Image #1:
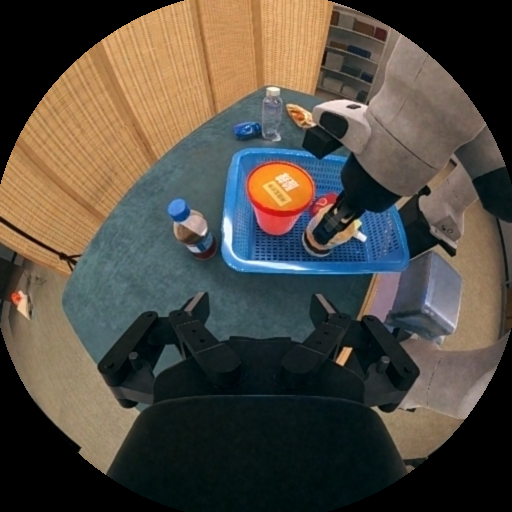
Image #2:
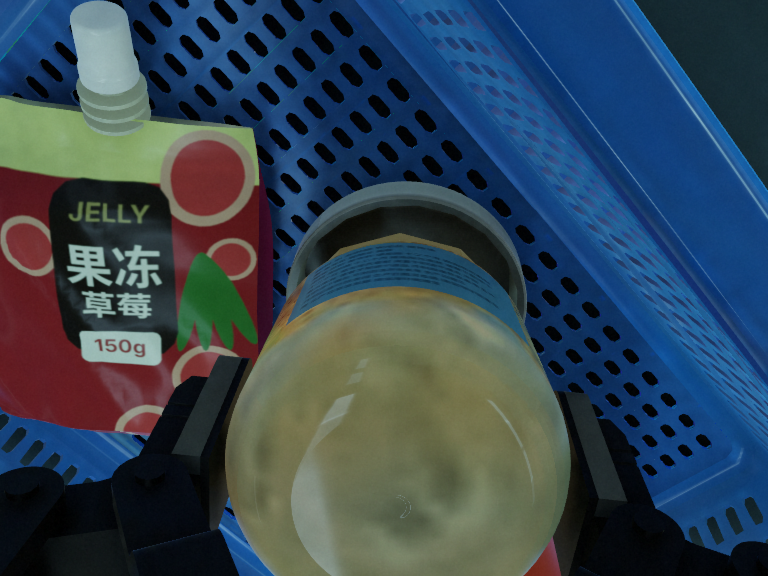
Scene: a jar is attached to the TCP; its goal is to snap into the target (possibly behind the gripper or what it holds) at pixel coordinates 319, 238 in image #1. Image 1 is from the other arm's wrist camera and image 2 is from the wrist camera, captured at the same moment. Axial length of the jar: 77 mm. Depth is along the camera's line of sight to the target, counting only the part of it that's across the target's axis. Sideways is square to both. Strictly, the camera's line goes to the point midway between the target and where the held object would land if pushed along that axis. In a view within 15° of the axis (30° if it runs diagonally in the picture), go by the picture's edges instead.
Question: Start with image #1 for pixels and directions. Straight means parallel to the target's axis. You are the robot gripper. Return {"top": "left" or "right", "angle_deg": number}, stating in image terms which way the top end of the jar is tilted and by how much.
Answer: {"top": "right", "angle_deg": 11}

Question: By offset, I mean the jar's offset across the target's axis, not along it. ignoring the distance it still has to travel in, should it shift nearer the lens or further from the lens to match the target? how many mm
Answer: nearer the lens, 1 mm

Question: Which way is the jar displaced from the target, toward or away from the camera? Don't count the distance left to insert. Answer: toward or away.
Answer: away

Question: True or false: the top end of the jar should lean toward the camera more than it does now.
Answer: False

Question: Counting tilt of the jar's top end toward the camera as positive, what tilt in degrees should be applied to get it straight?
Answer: -2°

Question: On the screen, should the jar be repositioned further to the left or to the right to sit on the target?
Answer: It should be repositioned further to the right.
